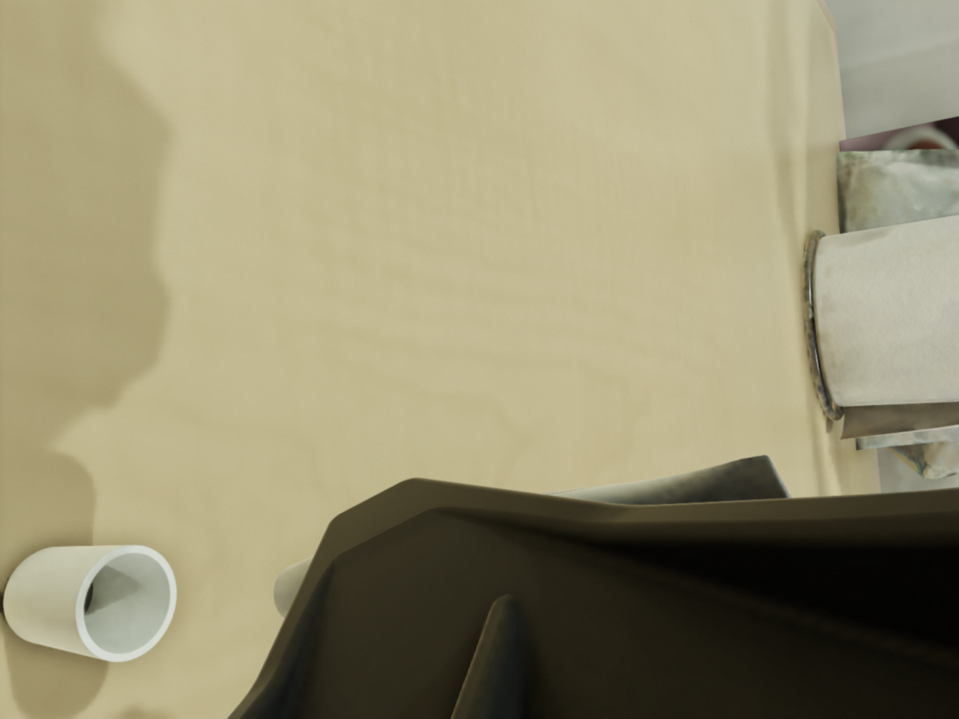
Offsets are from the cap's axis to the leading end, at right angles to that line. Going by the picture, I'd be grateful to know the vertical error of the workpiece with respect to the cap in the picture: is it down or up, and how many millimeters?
Up, 3.1 mm
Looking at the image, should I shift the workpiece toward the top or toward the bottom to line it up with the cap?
Shift it toward the bottom of the image.
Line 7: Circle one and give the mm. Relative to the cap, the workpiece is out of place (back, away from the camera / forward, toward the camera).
Back, away from the camera, 7.0 mm
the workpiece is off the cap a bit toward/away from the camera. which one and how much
away, 7.0 mm
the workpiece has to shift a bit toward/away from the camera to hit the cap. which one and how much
toward, 7.0 mm
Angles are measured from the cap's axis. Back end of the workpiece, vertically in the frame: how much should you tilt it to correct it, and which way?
8°, down
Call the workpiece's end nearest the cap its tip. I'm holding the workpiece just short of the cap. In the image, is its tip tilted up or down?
Down
